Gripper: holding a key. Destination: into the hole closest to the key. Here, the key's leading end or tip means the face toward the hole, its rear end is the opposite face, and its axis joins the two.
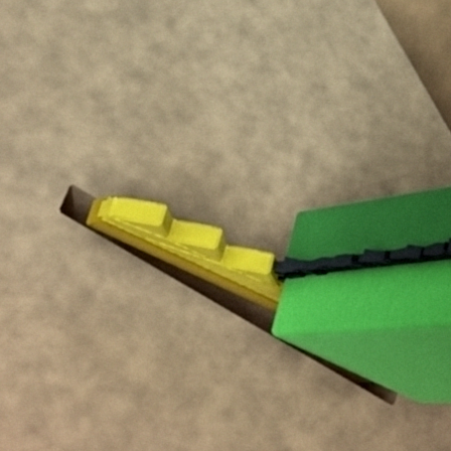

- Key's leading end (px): x=270, y=296
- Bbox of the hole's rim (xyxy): [58, 183, 401, 406]
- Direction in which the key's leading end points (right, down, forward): [-0.60, 0.18, 0.78]
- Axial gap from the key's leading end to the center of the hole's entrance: 7 mm
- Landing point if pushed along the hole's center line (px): x=238, y=303
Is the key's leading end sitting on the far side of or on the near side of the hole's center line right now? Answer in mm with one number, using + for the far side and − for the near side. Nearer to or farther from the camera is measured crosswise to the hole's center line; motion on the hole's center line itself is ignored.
0
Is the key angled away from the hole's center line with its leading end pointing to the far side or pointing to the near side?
Near side
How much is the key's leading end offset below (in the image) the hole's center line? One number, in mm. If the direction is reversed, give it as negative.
0
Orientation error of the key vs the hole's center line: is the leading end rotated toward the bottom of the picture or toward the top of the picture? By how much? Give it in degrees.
3.4° up
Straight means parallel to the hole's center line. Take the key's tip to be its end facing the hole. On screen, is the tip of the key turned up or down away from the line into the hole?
up
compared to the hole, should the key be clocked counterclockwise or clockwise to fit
clockwise
